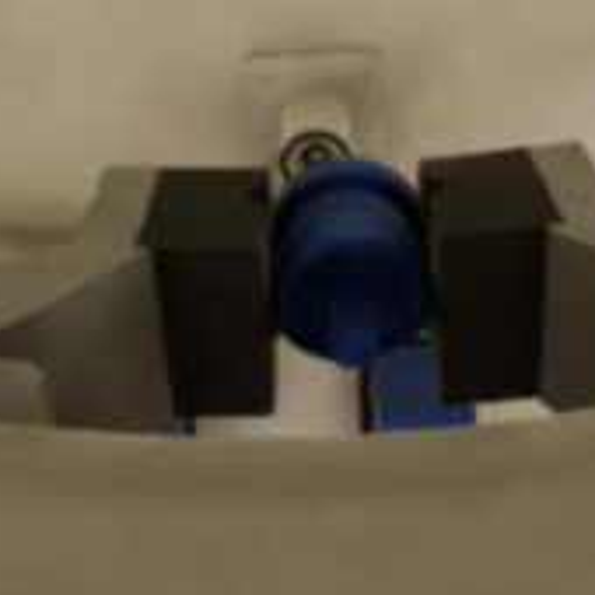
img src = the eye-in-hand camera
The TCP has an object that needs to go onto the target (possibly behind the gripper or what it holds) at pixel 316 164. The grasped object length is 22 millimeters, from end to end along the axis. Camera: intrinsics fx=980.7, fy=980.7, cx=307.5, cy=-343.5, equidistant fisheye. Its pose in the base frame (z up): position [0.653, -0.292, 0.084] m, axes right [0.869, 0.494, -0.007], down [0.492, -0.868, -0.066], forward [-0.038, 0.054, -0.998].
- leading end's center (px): (346, 221)
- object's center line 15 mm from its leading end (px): (352, 305)
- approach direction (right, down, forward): [0.01, 0.07, 1.00]
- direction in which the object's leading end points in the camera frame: [0.01, 0.06, 1.00]
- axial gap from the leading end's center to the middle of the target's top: 20.2 mm
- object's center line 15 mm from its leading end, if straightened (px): (352, 305)
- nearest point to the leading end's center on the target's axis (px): (316, 250)
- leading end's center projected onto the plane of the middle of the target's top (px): (341, 138)

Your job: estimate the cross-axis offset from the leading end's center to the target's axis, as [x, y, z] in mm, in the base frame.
[-0.8, -4.4, 0.0]

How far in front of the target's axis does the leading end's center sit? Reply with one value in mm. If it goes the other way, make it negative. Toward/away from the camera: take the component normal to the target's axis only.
3.3

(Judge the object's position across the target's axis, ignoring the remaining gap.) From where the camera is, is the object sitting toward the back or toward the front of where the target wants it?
front

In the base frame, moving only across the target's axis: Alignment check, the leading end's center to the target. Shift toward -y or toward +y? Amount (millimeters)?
4.4 mm -y

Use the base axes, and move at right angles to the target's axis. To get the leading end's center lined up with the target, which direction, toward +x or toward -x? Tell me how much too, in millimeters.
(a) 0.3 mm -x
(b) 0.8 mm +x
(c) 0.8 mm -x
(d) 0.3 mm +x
c
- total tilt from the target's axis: 0°
